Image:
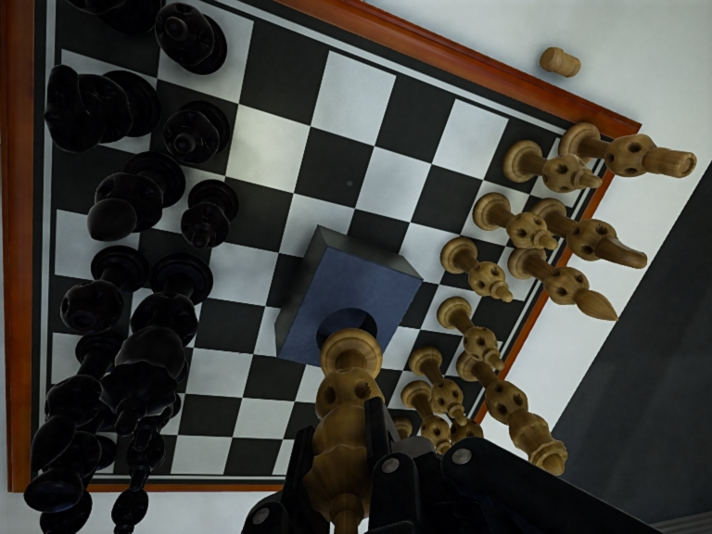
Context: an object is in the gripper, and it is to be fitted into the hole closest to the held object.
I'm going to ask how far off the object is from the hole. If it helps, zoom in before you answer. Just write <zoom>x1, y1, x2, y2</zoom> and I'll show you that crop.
<zoom>260, 164, 630, 534</zoom>
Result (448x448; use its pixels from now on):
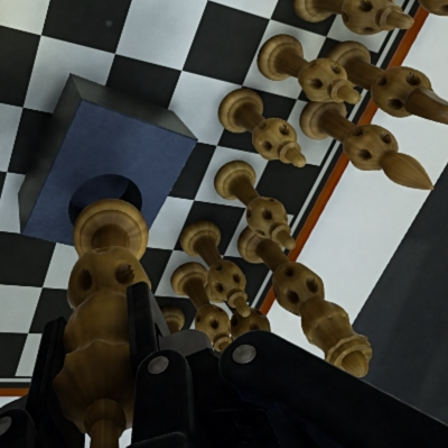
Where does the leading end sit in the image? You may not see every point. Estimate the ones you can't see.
(110, 232)
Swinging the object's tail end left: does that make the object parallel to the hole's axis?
No
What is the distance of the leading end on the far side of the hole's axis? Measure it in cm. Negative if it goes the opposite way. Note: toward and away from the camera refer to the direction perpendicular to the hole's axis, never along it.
0.0
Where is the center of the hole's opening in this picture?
(105, 207)
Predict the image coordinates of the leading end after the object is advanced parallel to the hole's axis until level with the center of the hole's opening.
(102, 209)
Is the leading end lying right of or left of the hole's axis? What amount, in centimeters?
0.2 cm left
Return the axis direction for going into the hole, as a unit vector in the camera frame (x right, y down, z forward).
[-0.22, -0.40, 0.89]
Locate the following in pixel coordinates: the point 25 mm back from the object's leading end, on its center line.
(110, 257)
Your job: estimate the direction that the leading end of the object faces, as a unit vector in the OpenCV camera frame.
[0.00, -0.19, 0.98]
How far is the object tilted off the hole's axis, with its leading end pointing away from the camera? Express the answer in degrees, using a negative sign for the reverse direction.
17
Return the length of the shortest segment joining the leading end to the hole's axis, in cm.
0.2
